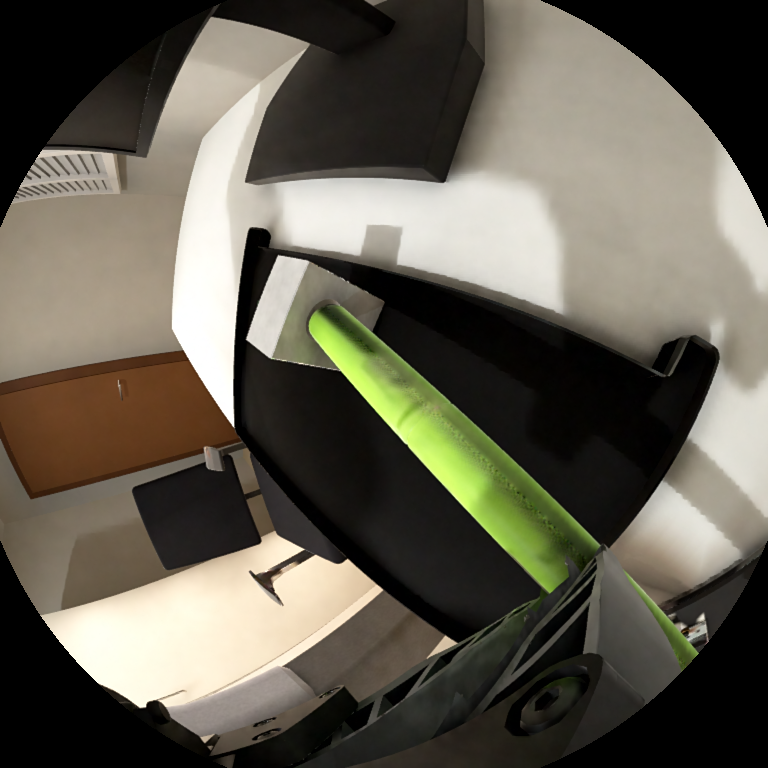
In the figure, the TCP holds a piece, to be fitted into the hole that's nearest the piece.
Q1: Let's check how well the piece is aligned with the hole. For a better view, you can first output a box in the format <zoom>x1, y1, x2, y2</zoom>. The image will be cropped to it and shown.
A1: <zoom>270, 240, 470, 440</zoom>
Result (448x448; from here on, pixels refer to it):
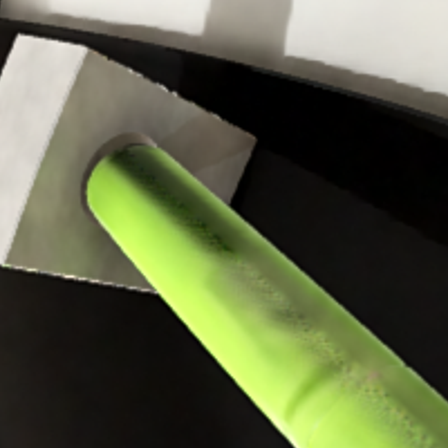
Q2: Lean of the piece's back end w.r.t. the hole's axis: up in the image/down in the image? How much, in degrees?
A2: Down, 13 degrees
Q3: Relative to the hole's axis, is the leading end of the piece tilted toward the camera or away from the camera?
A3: Away
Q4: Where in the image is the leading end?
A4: (125, 181)
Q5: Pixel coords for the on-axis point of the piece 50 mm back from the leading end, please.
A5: (271, 329)
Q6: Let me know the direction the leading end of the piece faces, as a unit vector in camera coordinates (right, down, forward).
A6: [-0.58, -0.60, 0.55]
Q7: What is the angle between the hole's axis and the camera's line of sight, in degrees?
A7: 42 degrees
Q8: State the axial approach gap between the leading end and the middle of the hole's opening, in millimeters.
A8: 2.5 mm
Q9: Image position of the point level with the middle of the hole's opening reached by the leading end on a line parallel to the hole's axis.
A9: (118, 178)
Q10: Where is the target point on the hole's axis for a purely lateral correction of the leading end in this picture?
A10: (130, 185)
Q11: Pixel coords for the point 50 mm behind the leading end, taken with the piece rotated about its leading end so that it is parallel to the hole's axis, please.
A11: (320, 273)
